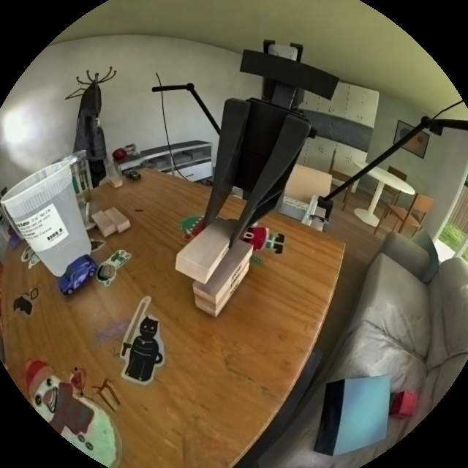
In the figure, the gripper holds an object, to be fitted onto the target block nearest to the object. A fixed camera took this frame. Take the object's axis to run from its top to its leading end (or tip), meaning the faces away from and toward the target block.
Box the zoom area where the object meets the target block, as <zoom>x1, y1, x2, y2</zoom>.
<zoom>130, 180, 280, 330</zoom>
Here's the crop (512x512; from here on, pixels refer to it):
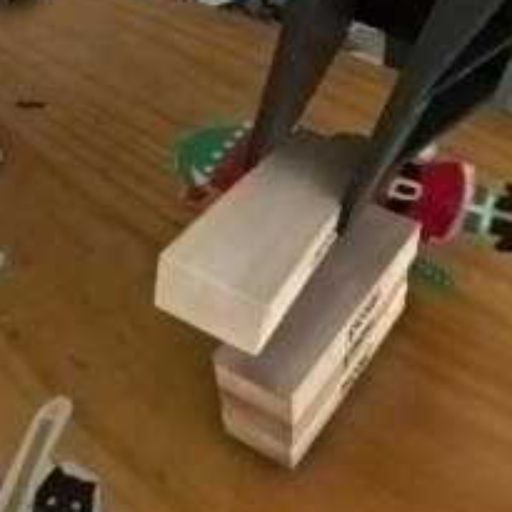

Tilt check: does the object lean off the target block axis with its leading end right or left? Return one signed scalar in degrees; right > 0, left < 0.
-14

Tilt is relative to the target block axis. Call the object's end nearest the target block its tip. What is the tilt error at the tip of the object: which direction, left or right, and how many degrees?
Left, 14°

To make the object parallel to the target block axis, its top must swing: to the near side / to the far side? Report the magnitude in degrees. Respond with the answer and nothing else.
Near side, 7°

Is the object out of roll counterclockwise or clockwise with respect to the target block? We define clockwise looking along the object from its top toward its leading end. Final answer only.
Counterclockwise

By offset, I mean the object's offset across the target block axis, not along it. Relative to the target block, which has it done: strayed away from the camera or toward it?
toward

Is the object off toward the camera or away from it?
toward
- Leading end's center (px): (274, 242)
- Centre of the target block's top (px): (327, 281)
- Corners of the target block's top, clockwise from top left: (353, 194), (424, 221), (292, 400), (208, 354)
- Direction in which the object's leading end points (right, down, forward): [-0.29, 0.82, 0.49]
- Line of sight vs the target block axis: 43°
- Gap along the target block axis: 21 mm
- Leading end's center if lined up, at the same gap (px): (330, 226)
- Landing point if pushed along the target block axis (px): (276, 297)
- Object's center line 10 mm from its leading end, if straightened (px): (273, 212)
